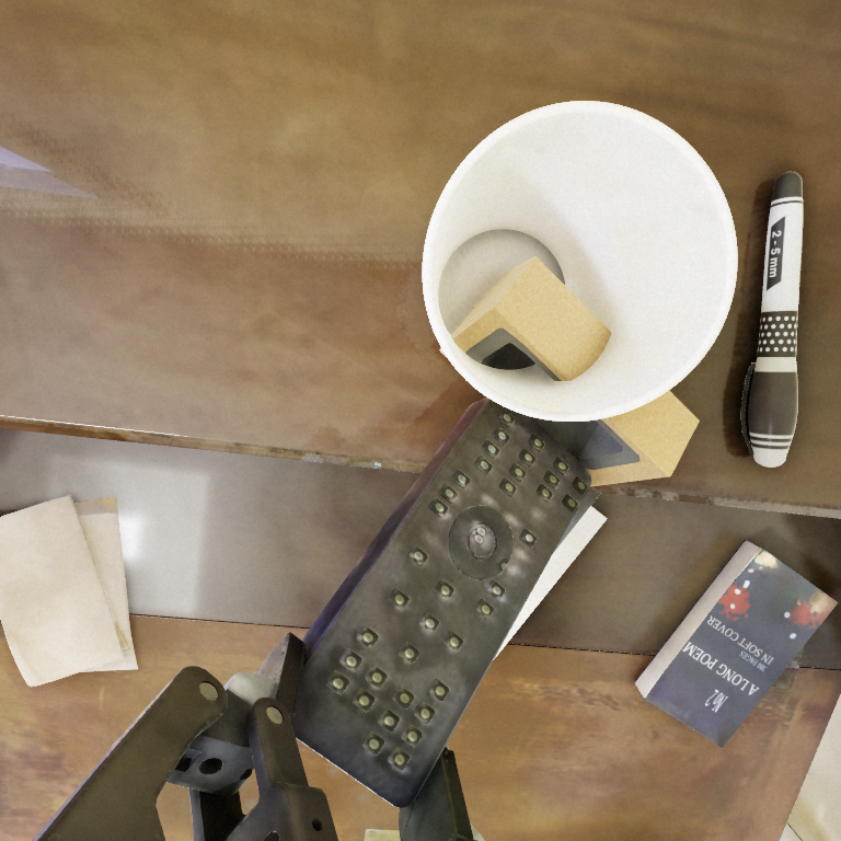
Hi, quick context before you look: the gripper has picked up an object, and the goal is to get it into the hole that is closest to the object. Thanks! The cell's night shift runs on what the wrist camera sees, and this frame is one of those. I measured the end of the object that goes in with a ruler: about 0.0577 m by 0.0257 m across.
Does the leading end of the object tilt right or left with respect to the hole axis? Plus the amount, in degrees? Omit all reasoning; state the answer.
Left, 1 deg

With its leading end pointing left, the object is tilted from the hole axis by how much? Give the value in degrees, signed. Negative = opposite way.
1

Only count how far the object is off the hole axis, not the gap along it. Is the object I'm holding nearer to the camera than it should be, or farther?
It's farther than it should be.

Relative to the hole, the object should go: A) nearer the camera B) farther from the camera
A

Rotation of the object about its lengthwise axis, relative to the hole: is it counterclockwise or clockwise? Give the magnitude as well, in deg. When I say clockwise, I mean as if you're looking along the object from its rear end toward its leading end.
Clockwise, 1 deg

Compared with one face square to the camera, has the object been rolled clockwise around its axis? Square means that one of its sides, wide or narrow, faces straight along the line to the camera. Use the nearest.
Yes

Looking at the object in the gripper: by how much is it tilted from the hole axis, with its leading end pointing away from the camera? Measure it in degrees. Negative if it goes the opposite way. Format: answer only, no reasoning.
-1

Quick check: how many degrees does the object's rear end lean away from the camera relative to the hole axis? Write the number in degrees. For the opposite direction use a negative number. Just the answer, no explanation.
1

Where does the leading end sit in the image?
(533, 436)

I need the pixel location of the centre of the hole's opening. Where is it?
(547, 405)

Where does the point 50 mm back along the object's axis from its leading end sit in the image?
(472, 531)

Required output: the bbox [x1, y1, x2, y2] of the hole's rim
[474, 340, 626, 460]

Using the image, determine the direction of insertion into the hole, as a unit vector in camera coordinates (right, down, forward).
[0.57, -0.73, 0.38]

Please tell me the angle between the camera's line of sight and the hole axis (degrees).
58 deg

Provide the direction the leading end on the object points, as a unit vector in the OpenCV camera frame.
[0.56, -0.74, 0.38]

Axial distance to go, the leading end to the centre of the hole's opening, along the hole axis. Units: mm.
5 mm

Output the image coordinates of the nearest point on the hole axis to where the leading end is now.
(541, 414)

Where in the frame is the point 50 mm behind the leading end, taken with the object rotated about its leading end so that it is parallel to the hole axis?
(471, 530)

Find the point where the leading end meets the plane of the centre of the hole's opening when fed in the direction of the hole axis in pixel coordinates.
(539, 427)
